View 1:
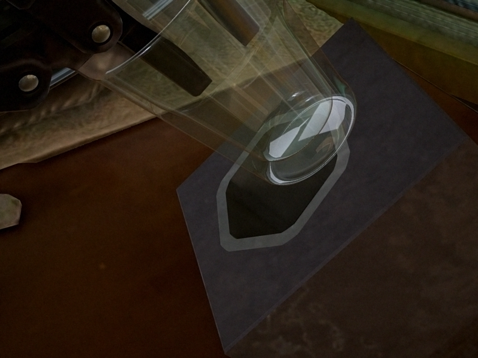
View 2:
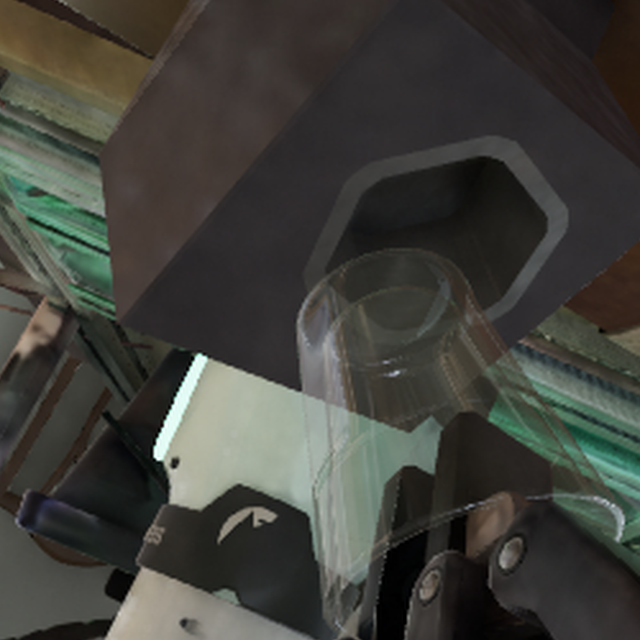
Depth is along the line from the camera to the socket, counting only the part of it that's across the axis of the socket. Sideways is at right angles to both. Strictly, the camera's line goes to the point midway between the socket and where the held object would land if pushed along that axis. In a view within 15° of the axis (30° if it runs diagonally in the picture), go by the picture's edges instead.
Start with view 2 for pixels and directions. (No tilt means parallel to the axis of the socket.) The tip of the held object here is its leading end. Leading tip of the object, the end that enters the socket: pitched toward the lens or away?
Toward the lens
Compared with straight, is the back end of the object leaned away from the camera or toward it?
Away from the camera
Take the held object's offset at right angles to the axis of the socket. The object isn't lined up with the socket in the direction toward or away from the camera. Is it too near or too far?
Too far
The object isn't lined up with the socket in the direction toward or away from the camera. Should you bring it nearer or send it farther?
Nearer
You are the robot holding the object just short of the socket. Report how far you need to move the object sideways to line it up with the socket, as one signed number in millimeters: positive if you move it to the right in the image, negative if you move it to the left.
+14.8 mm
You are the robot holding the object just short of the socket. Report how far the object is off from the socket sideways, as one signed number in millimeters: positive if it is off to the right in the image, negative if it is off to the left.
-14.8 mm
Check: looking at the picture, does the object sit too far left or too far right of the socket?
Too far left
